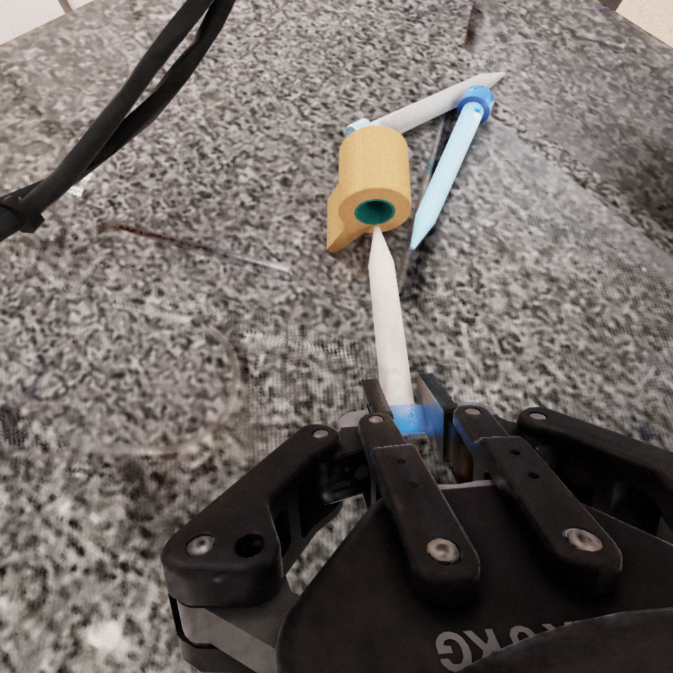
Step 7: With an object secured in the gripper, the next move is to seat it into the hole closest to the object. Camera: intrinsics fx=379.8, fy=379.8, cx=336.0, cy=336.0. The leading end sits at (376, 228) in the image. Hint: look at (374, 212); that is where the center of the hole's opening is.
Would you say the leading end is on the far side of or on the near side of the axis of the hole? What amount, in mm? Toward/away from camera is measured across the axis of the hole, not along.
far side, 8.4 mm
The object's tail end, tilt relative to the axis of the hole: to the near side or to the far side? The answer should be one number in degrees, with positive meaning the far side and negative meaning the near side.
-1
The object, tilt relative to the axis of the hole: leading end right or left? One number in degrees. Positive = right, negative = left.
-4
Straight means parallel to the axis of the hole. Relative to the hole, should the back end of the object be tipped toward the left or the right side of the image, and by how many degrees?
Toward the left side, 4 degrees
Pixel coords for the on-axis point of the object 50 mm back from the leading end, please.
(387, 315)
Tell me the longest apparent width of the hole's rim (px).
36 px
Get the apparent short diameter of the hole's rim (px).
22 px
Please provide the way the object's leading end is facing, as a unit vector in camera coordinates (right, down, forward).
[-0.06, -0.94, 0.34]
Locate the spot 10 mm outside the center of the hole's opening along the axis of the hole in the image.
(375, 229)
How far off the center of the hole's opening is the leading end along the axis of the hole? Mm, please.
3.7 mm
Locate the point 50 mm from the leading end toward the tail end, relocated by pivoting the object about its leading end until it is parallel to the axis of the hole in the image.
(379, 317)
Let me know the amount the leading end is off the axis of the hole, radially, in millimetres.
8.4 mm
